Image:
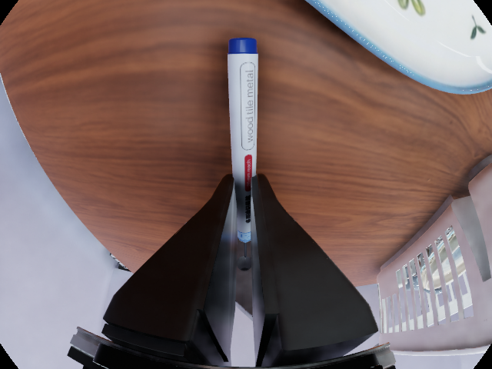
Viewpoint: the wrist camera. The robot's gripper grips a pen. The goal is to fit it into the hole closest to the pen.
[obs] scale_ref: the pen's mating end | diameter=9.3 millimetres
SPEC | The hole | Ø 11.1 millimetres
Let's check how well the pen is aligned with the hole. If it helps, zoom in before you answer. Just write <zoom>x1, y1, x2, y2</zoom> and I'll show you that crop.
<zoom>200, 190, 300, 290</zoom>
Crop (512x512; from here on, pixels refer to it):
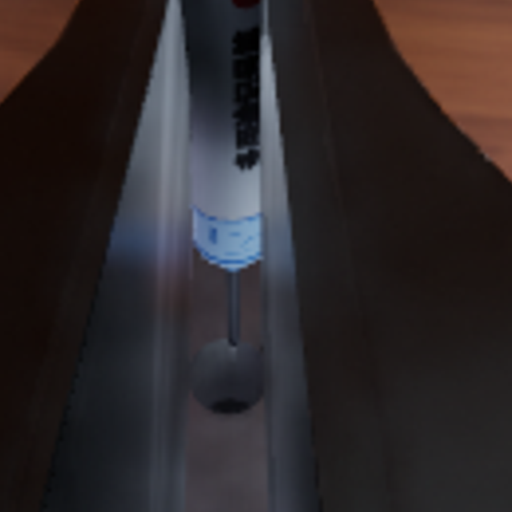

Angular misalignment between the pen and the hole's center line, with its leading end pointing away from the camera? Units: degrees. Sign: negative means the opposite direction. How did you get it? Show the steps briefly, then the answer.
Leading end at [234, 344]
50 mm back along its center line: [229, 73]
If it were straight, that would be at [232, 158]
The difference has a component of 91.3 px away from the camera
At about 8.51 px/mm, that's 91.3 / 8.51 = 10.7 mm
Its back end leans asin(10.7 / 50) = 12° that way, so its leading end points towards the camera
Answer: -12

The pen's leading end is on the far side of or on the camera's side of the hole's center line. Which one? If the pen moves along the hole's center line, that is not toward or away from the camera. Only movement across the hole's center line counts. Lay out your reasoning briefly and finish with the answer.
Leading end at [234, 344], hole at [228, 376]
Gap along the axis ≈ 2.5 mm
Pushed straight in, it lands at [234, 350]
Its miss has a component of 25.7 px away from the camera
Scale that way ≈ 6.71 px/mm
Offset = 25.7 / 6.71 = 3.8 mm
Answer: Far side

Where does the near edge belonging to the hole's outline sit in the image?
[229, 414]

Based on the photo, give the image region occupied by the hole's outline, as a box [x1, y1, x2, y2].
[187, 338, 269, 414]

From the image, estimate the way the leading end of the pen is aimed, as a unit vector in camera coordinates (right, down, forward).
[0.01, 0.80, 0.59]
